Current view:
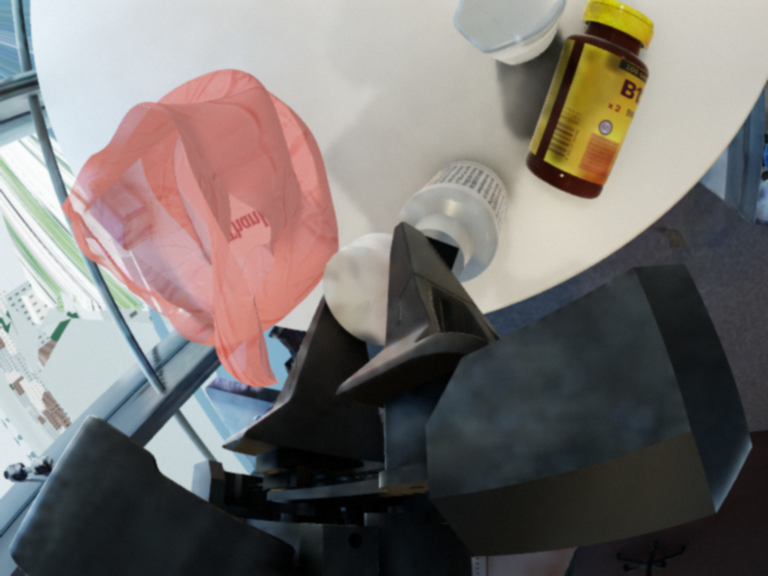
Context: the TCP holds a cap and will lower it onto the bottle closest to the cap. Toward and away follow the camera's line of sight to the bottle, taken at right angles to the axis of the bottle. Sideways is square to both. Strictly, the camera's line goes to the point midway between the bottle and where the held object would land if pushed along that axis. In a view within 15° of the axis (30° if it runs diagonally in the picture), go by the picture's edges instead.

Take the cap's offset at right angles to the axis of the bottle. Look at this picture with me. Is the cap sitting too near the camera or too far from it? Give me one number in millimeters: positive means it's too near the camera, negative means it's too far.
+5 mm
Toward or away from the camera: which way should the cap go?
Away from the camera
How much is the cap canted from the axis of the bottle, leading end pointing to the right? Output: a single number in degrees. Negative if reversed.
6
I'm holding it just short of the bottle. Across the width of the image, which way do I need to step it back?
To the right.
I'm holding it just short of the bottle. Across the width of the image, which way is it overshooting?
To the left.
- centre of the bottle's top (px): (432, 258)
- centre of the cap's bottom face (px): (386, 282)
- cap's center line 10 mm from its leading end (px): (373, 293)
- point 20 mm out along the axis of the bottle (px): (420, 278)
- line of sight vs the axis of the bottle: 31°
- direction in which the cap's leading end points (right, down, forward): [0.45, -0.42, 0.78]
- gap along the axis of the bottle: 42 mm
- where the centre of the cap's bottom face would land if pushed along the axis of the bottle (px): (419, 238)
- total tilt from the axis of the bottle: 7°
